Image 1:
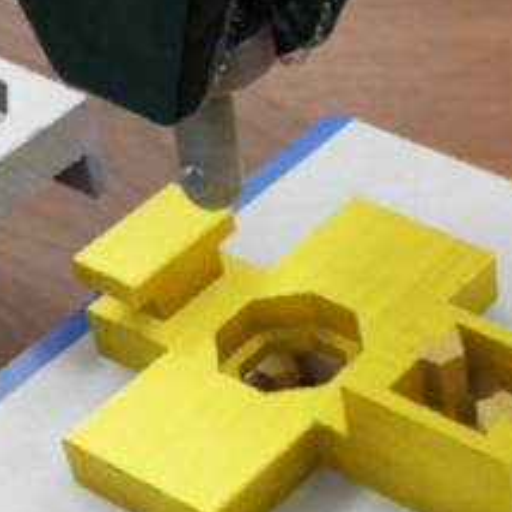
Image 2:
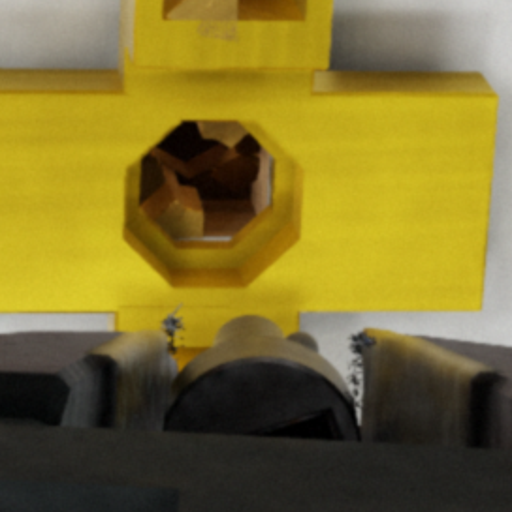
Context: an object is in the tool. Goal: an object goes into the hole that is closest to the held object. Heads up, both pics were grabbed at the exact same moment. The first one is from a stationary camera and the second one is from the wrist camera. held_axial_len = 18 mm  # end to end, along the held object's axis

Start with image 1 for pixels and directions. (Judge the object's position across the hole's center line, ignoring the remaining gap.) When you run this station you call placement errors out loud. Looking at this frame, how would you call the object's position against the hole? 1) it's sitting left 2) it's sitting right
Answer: 1
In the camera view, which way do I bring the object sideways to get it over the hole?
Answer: To the right
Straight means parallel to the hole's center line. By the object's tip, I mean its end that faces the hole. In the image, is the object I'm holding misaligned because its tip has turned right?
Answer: No
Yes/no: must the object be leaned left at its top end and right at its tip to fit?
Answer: yes
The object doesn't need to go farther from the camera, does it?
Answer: No, it doesn't.
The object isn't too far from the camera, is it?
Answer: Yes, it is.
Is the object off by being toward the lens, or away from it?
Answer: Away from the lens, 3.3 mm.
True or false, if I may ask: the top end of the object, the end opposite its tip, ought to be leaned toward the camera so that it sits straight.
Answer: True
